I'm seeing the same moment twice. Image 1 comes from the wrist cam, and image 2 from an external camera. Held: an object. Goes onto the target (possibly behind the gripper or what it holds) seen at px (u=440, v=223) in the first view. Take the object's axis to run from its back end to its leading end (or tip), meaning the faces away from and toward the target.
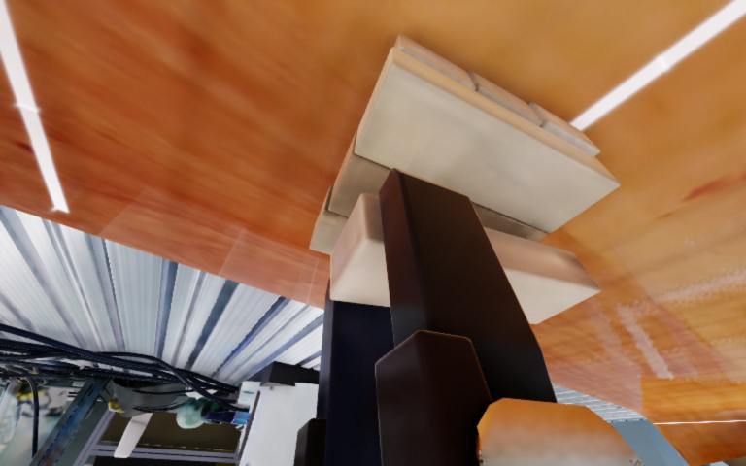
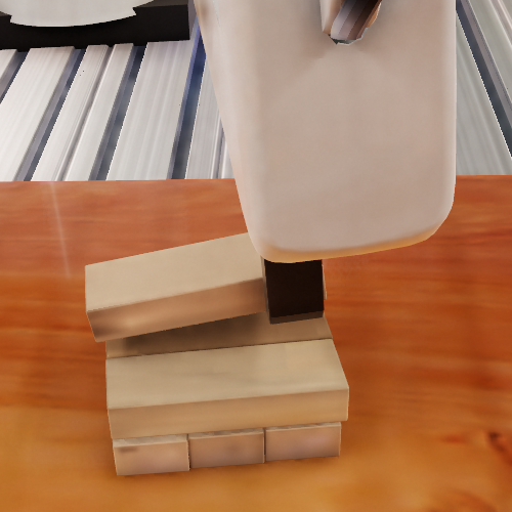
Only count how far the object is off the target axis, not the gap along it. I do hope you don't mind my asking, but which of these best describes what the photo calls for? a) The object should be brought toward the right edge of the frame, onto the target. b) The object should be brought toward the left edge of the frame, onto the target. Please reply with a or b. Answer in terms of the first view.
b
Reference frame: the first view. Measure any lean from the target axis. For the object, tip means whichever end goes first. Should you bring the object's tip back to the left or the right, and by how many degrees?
The right, 8°
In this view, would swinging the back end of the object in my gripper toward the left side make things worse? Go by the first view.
No
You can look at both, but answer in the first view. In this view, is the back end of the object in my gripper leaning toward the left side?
No
